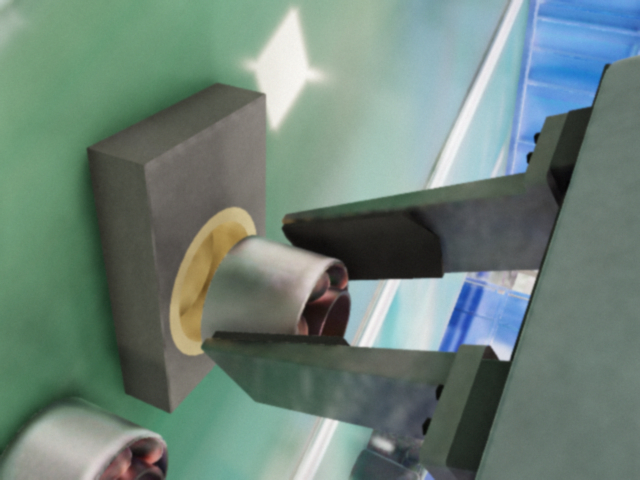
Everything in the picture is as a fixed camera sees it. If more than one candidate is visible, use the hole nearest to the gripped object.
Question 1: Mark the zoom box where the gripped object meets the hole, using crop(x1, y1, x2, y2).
crop(60, 100, 370, 410)
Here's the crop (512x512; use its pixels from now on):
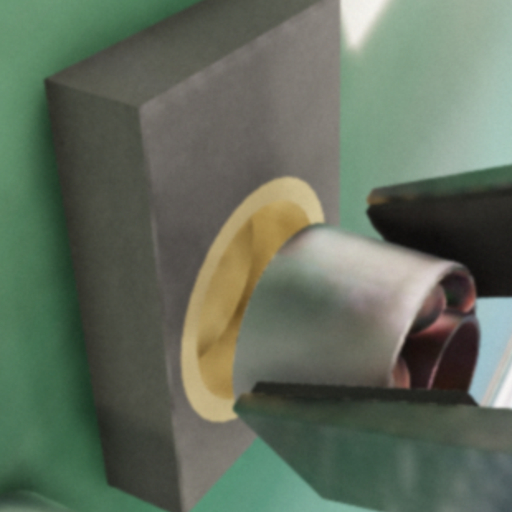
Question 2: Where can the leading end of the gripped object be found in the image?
(293, 325)
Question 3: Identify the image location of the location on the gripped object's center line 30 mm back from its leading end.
(421, 369)
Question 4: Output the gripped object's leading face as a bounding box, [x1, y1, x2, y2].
[230, 222, 346, 428]
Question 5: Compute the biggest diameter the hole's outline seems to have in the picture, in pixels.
209 px
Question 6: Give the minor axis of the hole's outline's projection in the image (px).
97 px
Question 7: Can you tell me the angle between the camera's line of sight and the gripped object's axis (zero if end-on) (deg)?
64°
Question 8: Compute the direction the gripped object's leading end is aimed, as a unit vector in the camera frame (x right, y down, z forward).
[-0.90, -0.26, 0.35]
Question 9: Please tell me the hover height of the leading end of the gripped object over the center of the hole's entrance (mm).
14 mm
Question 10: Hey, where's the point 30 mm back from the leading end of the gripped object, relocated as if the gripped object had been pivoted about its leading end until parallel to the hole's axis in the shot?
(420, 371)
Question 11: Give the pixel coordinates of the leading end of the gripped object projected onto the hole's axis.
(315, 319)
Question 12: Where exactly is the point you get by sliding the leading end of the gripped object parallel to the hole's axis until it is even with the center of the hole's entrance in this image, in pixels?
(236, 305)
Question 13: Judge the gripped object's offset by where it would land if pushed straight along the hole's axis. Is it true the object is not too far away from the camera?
Yes
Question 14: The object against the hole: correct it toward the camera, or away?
away
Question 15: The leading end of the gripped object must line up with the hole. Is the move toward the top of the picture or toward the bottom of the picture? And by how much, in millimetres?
up, 3 mm
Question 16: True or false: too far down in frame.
True
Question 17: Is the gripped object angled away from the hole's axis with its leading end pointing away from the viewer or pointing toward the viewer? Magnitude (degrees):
0°
